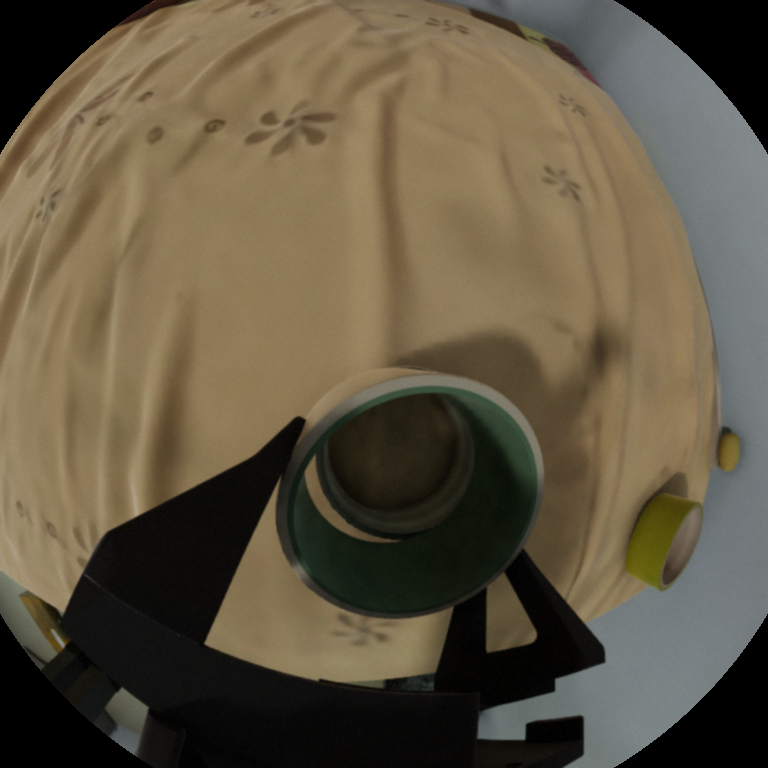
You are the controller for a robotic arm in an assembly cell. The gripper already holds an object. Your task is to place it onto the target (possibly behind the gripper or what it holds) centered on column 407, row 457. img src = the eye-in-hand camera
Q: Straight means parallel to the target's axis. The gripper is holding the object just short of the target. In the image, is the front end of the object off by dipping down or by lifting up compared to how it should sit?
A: up
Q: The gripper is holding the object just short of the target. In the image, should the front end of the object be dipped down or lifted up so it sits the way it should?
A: down
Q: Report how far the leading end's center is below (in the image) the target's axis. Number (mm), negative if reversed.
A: 3
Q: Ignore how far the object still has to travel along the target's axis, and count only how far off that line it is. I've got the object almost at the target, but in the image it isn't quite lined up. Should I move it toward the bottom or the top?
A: top
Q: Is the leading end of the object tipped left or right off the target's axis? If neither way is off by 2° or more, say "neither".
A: Left
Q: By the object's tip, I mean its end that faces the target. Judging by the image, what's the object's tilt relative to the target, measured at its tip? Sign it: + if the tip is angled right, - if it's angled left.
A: -3°
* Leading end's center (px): (394, 468)
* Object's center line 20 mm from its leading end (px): (405, 487)
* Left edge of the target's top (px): (313, 458)
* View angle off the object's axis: 24°
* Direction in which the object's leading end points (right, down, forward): [-0.17, -0.08, 0.98]
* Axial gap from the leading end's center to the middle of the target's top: 9 mm
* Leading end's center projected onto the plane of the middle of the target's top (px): (391, 464)
